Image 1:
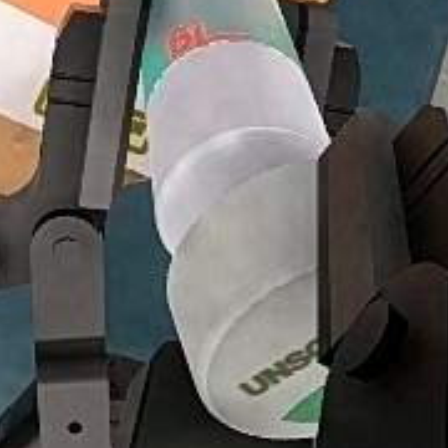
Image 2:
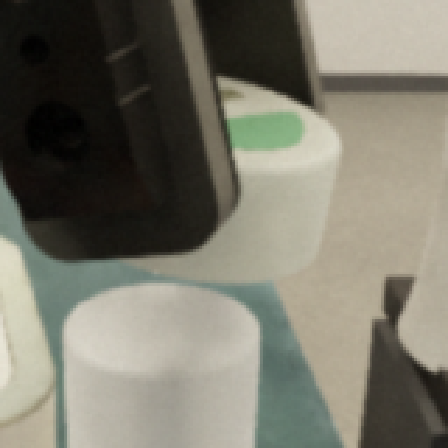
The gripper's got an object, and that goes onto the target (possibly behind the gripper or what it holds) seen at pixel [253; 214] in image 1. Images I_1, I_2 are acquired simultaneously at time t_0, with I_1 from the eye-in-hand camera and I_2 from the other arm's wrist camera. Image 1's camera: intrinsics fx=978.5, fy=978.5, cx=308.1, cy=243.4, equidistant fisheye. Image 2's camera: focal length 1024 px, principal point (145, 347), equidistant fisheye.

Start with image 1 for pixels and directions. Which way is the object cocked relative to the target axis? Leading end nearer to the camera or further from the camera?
Nearer

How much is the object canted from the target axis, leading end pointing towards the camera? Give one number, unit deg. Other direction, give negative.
+7

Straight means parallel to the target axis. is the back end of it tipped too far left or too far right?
right

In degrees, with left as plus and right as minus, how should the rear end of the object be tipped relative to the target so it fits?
+7°
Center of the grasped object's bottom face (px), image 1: (301, 264)
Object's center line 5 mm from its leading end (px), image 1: (314, 295)
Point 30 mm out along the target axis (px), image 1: (293, 389)
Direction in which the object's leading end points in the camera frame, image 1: [-0.31, -0.68, 0.67]
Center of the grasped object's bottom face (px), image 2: (189, 219)
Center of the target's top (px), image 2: (161, 321)
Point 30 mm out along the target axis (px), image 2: (162, 82)
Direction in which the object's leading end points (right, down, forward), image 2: [-0.15, 0.83, 0.53]
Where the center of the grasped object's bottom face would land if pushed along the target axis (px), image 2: (188, 312)
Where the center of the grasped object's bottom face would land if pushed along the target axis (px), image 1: (283, 200)

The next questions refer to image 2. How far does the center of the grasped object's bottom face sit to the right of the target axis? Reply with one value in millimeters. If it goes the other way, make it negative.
+3.3

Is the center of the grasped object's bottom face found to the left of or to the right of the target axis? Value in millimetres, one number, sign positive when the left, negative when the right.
-3.3
